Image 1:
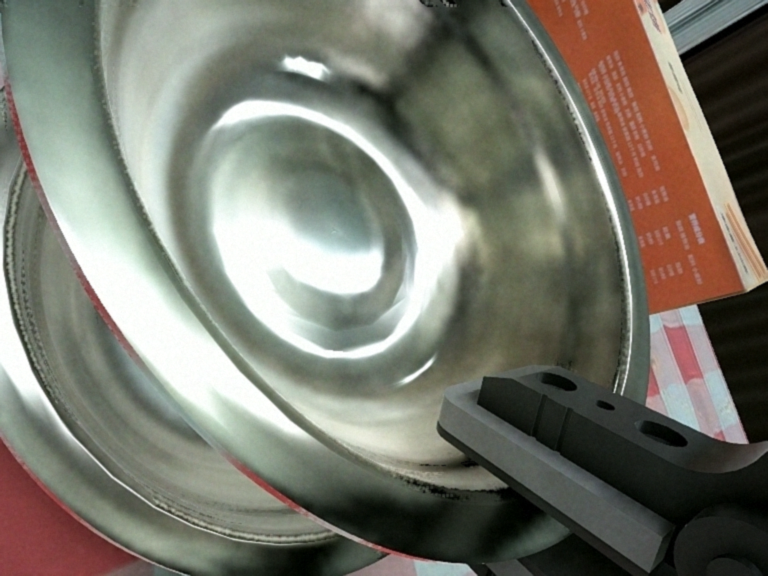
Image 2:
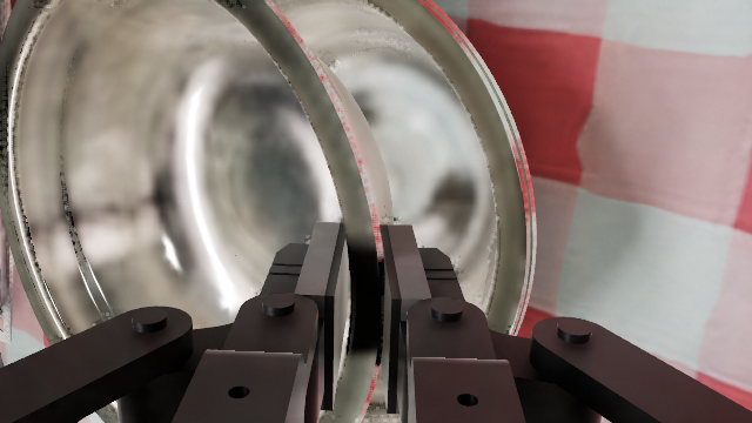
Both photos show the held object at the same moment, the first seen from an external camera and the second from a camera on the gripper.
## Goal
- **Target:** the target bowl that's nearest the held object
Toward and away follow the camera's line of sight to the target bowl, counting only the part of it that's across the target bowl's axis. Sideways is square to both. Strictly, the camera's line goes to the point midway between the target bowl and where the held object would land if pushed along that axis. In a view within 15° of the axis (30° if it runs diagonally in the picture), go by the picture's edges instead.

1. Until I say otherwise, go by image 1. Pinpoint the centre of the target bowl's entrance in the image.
[320, 266]
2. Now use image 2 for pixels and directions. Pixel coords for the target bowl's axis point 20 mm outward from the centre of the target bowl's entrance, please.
[253, 225]
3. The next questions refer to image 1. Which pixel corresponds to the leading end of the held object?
[330, 232]
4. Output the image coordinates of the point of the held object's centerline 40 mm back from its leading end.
[450, 153]
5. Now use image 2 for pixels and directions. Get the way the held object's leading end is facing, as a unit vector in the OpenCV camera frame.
[0.59, -0.24, 0.77]
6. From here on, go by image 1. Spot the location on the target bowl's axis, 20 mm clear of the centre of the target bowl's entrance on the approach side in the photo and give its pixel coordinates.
[371, 236]
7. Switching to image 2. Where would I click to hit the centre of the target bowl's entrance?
[305, 206]
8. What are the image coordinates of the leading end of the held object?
[278, 190]
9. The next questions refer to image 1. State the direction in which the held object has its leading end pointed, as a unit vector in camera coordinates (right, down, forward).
[-0.63, 0.29, 0.72]
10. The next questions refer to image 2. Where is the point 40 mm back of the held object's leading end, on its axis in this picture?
[161, 228]
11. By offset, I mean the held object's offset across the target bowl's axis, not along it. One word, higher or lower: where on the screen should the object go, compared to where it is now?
lower
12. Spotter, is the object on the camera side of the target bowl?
No
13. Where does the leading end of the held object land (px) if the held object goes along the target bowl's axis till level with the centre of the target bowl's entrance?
[283, 188]
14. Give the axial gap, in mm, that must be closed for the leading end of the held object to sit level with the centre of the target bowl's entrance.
2 mm
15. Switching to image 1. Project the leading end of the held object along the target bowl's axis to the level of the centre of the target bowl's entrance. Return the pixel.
[325, 236]
